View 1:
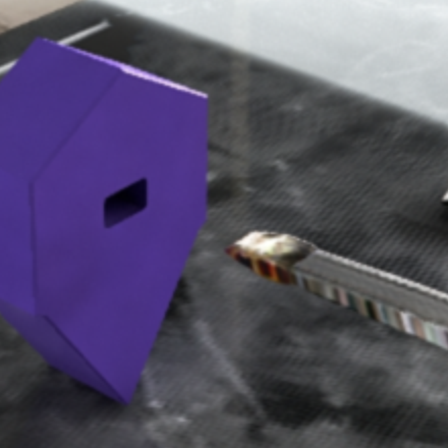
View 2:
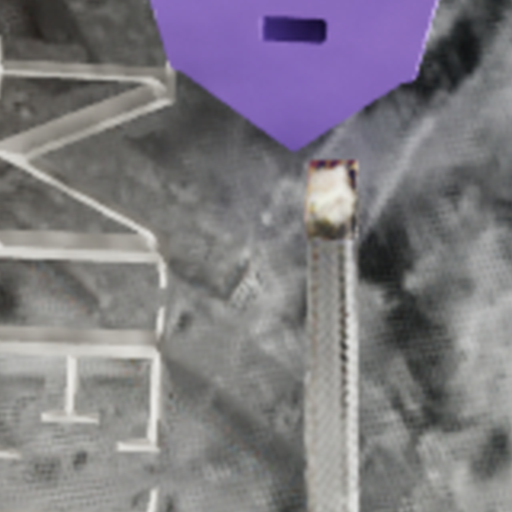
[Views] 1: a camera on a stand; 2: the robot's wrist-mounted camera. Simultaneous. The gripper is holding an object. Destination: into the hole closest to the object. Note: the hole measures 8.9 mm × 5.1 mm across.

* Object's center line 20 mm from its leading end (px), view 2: (332, 308)
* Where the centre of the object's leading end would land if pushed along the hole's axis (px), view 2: (336, 45)
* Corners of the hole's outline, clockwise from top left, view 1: (103, 198), (147, 175), (147, 207), (104, 230)
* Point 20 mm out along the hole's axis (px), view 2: (287, 182)
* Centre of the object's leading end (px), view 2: (332, 160)
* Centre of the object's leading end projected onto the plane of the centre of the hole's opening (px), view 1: (153, 205)
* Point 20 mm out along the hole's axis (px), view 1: (236, 251)
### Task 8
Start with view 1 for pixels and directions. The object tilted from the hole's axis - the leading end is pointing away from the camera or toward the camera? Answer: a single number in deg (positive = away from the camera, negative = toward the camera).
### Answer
-1
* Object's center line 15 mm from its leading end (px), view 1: (328, 276)
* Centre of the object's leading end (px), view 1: (238, 241)
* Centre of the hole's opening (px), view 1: (125, 203)
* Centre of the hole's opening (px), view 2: (292, 30)
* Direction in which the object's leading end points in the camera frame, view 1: [-0.76, -0.27, 0.59]
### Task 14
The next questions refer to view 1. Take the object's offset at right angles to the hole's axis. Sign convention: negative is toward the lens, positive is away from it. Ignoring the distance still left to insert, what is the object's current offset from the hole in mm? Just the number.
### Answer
6
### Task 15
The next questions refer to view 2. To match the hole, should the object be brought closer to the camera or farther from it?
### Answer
Closer
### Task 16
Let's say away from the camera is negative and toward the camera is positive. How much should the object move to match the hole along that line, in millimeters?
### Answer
+3 mm
